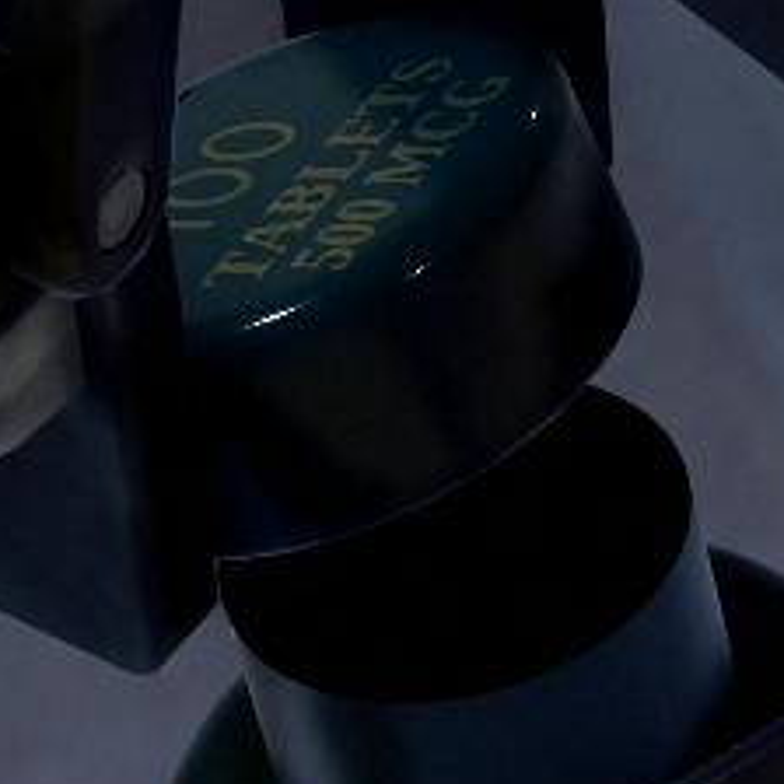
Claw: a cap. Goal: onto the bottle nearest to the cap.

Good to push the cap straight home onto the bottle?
Not yet. Tilt the cap's tail end 9 deg right and 12 deg toward the camera, pivoting on its bottom. Shift the cap 2.9 mm right and 8.5 mm toward the camera. Then slide it straight on.
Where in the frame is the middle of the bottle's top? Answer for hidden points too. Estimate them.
(454,533)
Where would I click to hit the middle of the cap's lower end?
(361,375)
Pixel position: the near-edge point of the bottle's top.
(498,691)
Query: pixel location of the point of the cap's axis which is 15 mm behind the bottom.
(268,185)
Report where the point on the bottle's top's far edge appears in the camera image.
(411,383)
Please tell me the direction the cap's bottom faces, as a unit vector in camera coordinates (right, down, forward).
[0.39, 0.78, 0.48]
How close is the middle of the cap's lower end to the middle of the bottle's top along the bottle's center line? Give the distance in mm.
7.5 mm
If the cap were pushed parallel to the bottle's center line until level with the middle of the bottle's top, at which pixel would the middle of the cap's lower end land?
(386,462)
